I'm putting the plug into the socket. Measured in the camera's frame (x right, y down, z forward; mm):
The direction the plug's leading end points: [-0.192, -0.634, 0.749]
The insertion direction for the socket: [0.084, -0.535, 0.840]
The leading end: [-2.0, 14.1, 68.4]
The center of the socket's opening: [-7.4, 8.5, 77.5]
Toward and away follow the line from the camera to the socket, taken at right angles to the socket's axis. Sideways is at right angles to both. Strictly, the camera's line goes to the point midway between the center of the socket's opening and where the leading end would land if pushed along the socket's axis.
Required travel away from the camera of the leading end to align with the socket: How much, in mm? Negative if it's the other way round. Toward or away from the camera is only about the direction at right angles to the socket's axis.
1.3
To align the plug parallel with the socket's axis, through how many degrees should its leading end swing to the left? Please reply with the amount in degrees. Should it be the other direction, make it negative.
-17
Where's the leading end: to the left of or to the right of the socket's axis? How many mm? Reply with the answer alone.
right, 6.1 mm
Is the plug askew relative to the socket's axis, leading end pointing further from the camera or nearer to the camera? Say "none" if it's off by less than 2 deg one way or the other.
nearer
